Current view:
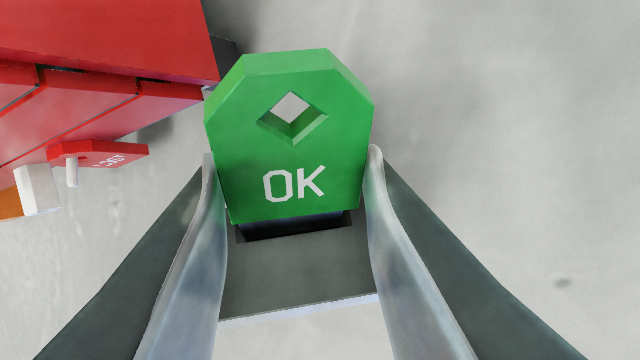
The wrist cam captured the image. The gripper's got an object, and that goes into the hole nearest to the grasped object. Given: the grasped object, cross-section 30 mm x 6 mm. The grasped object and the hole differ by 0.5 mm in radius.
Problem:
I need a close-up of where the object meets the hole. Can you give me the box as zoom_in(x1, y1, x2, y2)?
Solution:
zoom_in(150, 0, 420, 270)
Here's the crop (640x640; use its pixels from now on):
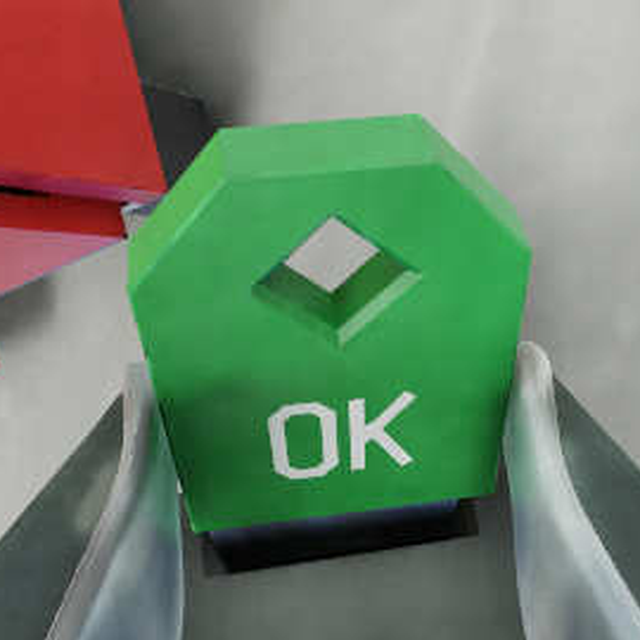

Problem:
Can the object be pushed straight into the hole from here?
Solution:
Not yet. Tilt the object's back end 17° nearer to the camera, pivoting on its leading end. Then push it straight in.

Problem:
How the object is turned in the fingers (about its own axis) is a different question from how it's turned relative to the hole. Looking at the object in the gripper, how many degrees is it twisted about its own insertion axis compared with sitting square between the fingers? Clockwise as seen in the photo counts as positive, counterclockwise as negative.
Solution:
-6°

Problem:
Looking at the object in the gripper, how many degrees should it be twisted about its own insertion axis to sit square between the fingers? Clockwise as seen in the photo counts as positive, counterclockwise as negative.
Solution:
6°
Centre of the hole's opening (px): (340, 526)
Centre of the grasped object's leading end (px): (343, 490)
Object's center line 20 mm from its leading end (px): (336, 350)
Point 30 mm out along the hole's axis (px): (338, 423)
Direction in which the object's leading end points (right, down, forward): [-0.02, 0.64, 0.77]
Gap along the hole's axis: 12 mm
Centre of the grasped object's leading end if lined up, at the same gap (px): (339, 491)
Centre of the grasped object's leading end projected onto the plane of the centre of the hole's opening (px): (343, 525)
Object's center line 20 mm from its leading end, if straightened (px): (342, 411)
